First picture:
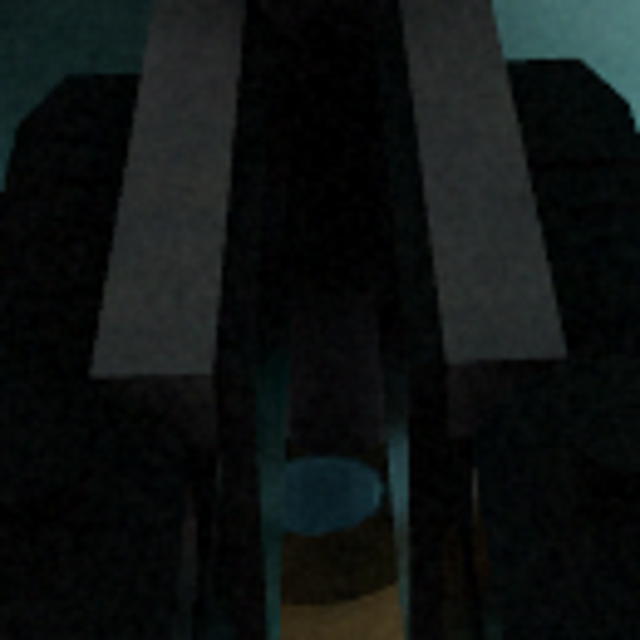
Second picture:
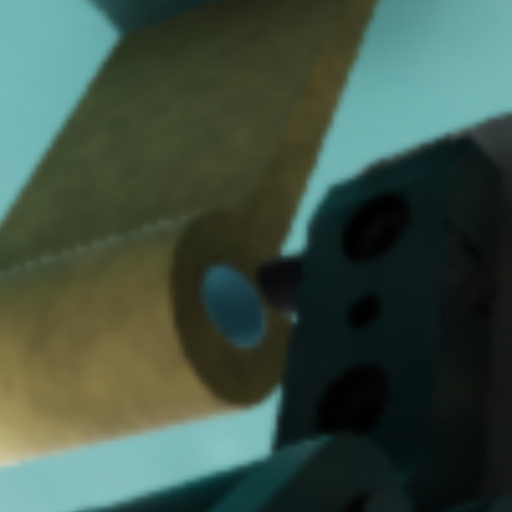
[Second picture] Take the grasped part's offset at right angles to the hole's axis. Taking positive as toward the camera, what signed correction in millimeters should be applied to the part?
+2.6 mm
